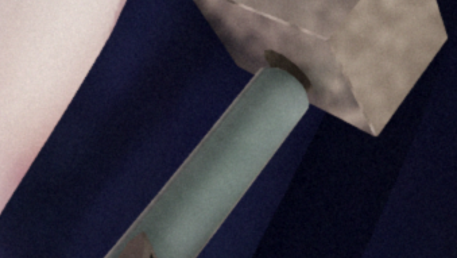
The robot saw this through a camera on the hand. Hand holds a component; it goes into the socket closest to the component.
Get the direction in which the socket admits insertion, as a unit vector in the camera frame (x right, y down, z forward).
[0.64, -0.68, 0.36]
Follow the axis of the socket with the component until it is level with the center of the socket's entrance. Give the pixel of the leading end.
(294, 75)
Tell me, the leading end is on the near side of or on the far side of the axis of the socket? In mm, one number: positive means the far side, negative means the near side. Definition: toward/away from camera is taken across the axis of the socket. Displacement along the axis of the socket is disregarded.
-0.8
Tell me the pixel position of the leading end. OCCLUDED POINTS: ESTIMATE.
(289, 81)
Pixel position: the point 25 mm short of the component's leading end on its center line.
(236, 148)
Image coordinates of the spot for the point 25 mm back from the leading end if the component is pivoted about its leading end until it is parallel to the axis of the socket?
(235, 148)
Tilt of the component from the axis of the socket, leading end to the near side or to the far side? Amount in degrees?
Far side, 1.8°
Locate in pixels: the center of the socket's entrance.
(288, 71)
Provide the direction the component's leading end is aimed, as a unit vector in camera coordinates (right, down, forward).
[0.62, -0.68, 0.39]
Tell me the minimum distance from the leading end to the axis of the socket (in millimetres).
2.4 mm
